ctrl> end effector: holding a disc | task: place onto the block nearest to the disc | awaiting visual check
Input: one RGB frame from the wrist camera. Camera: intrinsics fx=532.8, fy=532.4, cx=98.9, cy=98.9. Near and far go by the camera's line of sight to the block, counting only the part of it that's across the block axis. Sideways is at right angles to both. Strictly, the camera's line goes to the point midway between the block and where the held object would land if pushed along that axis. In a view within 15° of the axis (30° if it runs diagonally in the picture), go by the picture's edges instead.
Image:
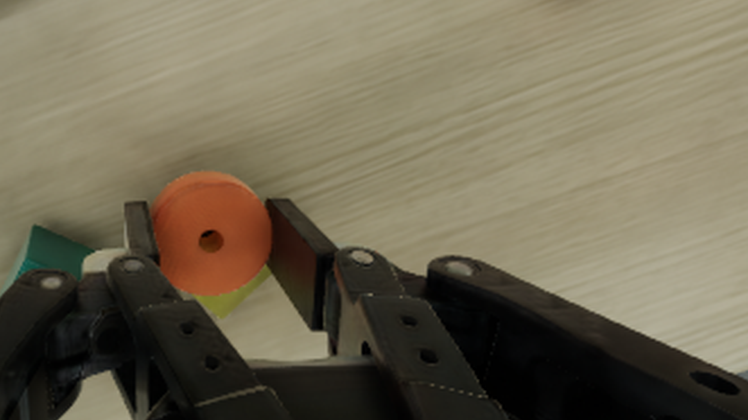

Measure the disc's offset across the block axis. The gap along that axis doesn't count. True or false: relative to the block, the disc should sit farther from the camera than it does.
True

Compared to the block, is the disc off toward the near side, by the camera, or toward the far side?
Toward the near side, 16.8 mm.

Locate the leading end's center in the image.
[204, 226]

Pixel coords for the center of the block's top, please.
[224, 262]

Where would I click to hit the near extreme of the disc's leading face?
[180, 175]

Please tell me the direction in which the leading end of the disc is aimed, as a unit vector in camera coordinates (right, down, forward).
[-0.02, -0.19, 0.98]

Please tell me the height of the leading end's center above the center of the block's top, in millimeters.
3.6

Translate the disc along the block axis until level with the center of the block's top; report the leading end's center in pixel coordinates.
[202, 220]

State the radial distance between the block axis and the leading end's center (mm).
16.8
